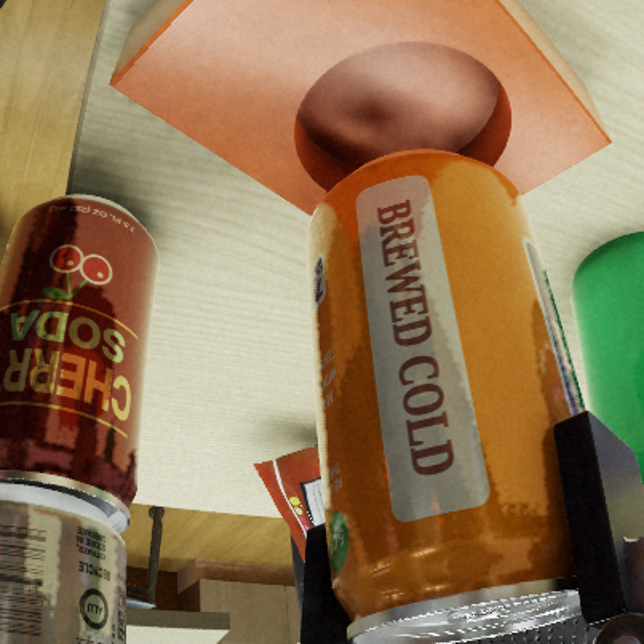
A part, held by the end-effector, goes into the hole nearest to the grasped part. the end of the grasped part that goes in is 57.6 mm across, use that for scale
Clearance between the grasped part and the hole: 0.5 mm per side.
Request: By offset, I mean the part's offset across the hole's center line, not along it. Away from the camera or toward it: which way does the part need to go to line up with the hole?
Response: toward
